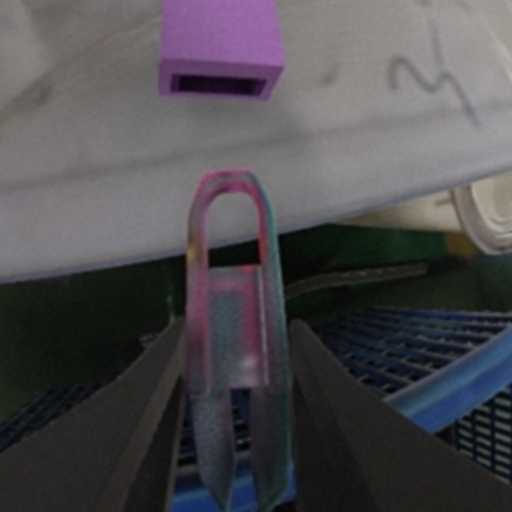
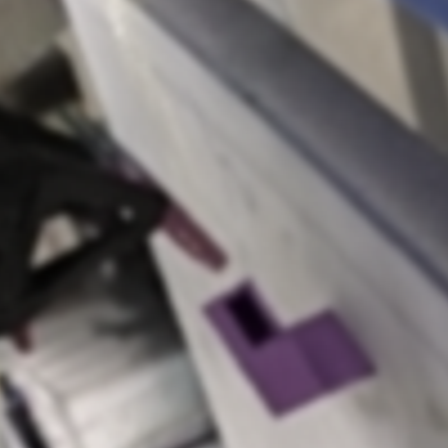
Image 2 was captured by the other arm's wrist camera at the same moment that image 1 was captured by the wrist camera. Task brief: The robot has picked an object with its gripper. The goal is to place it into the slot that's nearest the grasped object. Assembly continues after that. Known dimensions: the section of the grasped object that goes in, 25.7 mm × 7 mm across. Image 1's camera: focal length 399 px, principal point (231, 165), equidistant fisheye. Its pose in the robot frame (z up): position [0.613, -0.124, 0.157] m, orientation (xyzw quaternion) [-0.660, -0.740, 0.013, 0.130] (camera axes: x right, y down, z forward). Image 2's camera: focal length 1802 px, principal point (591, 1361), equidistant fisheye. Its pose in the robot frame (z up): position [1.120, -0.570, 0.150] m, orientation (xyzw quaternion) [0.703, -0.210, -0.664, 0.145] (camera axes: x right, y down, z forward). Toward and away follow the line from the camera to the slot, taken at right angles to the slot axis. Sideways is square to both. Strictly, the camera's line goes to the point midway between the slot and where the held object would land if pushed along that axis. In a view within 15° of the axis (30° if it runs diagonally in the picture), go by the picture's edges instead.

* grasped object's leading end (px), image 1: (229, 175)
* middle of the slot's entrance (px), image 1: (218, 85)
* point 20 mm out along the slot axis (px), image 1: (220, 134)
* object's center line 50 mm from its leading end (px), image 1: (236, 332)
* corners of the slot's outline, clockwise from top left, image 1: (180, 75), (259, 80), (253, 94), (178, 90)
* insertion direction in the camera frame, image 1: [-0.06, -0.92, 0.39]
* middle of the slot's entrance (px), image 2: (250, 317)
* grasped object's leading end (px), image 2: (213, 262)
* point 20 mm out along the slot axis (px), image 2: (230, 288)
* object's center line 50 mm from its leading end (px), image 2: (146, 194)
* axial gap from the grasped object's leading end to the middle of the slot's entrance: 35.0 mm
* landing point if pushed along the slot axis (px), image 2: (247, 314)
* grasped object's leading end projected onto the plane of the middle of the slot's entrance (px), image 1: (224, 85)

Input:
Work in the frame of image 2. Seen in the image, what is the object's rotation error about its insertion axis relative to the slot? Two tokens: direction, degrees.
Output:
anticlockwise 18

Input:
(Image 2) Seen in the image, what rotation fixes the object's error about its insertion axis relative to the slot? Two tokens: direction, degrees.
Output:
clockwise 18

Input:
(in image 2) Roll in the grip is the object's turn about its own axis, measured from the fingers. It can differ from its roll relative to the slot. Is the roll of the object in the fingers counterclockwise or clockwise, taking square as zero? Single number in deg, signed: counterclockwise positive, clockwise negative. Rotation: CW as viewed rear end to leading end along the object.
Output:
7

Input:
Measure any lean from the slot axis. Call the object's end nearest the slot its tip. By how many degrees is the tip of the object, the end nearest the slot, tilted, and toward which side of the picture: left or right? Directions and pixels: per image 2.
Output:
7° to the right

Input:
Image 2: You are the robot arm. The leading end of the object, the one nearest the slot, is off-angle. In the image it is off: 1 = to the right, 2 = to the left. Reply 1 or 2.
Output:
1

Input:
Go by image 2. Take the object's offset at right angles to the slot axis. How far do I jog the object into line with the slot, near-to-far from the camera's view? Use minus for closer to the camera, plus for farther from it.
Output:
-2.3 mm

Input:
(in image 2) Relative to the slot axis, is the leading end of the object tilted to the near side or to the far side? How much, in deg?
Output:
far side, 2°

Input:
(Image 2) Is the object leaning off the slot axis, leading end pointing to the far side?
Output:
yes
